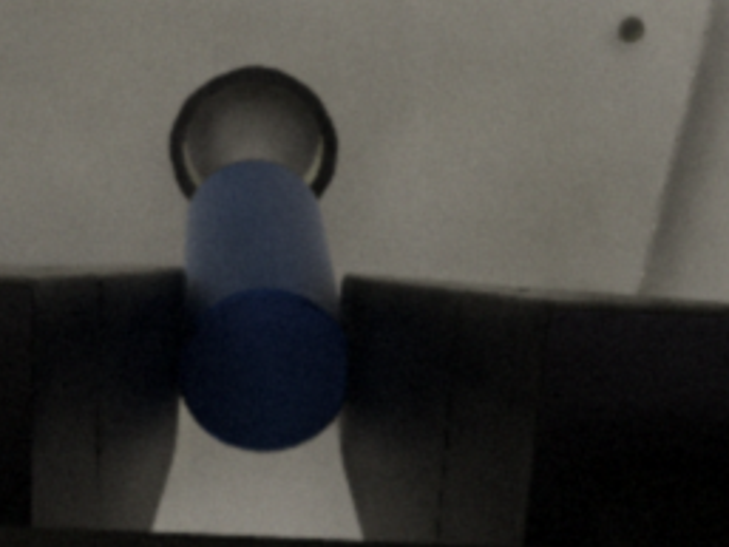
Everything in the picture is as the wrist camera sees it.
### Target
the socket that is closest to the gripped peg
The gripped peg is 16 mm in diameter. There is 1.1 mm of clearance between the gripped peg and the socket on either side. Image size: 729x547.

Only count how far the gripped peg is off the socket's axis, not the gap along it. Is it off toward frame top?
No
